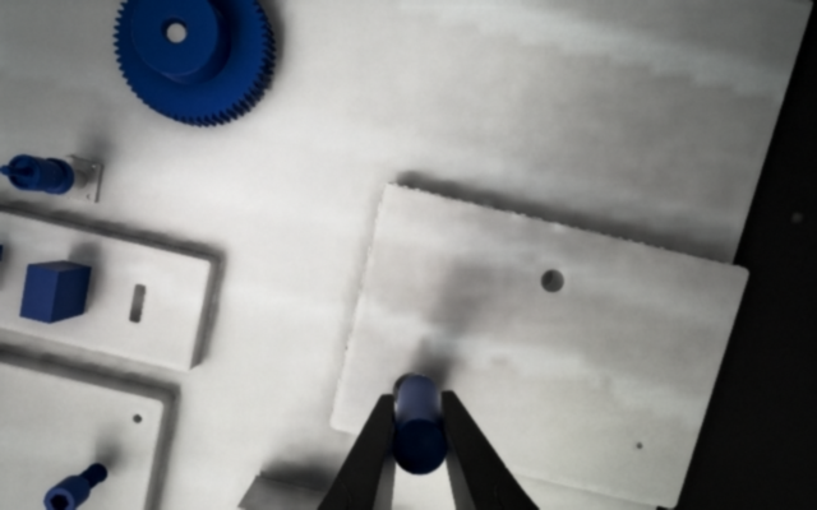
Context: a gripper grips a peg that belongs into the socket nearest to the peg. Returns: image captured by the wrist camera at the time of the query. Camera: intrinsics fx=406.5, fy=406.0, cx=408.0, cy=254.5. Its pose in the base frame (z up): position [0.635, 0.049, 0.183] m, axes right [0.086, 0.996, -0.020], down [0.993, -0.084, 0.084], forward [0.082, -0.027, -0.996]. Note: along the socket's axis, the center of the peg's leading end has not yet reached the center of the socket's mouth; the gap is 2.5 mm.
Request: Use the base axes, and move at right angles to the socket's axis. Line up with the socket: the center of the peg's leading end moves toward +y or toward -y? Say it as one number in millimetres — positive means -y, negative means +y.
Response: 2
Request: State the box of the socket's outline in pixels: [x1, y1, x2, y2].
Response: [393, 372, 433, 411]
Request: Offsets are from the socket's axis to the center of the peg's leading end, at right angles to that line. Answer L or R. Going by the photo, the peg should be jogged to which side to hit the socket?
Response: L
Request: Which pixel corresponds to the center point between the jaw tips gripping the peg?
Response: (413, 403)
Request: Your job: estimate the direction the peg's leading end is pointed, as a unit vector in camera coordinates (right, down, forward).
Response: [0.02, 0.03, 1.00]
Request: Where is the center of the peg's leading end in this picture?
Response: (418, 394)
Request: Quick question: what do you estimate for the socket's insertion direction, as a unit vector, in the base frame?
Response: [0.00, 0.00, -1.00]
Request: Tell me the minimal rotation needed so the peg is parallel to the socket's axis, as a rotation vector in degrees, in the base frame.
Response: [1, 7, 0]
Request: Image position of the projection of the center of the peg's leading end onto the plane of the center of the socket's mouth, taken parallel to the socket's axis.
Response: (418, 391)
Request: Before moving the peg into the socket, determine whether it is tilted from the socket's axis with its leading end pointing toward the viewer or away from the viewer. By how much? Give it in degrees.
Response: Away, 7°
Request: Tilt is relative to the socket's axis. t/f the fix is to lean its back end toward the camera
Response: false
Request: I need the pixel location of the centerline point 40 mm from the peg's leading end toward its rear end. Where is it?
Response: (419, 434)
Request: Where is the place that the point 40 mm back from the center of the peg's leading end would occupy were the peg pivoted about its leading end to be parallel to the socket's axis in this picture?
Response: (418, 449)
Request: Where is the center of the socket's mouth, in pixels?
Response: (413, 392)
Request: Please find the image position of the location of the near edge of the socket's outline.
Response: (413, 372)
